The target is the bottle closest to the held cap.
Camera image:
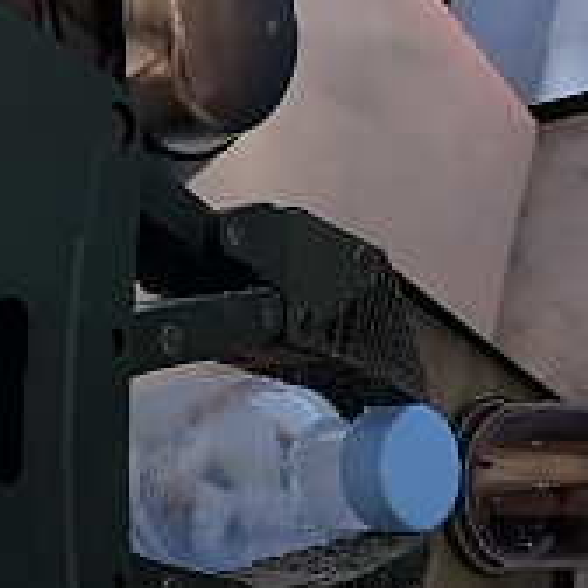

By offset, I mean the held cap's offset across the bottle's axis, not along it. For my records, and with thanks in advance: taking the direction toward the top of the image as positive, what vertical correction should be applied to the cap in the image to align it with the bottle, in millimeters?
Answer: -2 mm
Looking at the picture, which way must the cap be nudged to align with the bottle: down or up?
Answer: Down
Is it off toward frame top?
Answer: Yes
